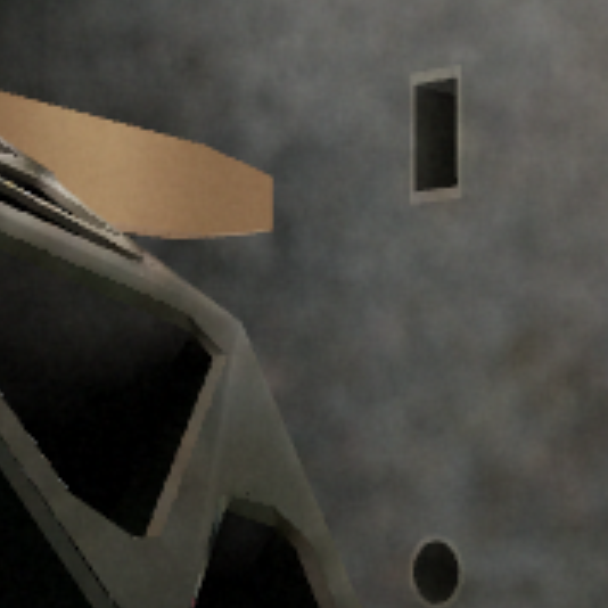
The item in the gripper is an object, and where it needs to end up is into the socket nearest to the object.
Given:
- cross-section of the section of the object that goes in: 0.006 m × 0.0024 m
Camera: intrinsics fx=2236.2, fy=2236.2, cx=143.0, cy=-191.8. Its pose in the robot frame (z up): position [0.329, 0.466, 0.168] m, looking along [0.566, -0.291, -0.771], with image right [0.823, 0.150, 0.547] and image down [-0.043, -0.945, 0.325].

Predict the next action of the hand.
Move the object 6.8 mm up in the image and 1.2 mm away from the camera. Then guide it straight in.
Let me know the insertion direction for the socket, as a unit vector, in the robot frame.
[0.95, -0.32, 0.00]
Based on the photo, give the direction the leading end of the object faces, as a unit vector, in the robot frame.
[0.95, -0.30, 0.01]
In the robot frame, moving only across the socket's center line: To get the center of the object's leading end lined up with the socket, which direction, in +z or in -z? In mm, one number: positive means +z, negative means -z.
-3.1
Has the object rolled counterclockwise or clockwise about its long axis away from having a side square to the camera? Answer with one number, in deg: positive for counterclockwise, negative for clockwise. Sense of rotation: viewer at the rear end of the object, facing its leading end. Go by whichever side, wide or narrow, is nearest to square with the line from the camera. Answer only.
14.9
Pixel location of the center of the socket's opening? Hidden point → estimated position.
[435, 134]
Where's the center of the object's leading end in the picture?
[257, 205]
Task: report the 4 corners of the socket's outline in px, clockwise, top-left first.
[414, 84], [456, 77], [457, 186], [414, 192]
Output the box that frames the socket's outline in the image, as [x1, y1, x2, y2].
[414, 77, 457, 192]
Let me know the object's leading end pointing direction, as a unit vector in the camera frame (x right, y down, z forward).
[0.75, 0.25, 0.62]
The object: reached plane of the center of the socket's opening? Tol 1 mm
no
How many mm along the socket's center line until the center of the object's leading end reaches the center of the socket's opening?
15.6 mm
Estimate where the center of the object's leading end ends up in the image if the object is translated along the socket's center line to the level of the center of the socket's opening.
[427, 240]
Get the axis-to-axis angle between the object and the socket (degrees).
1.0°
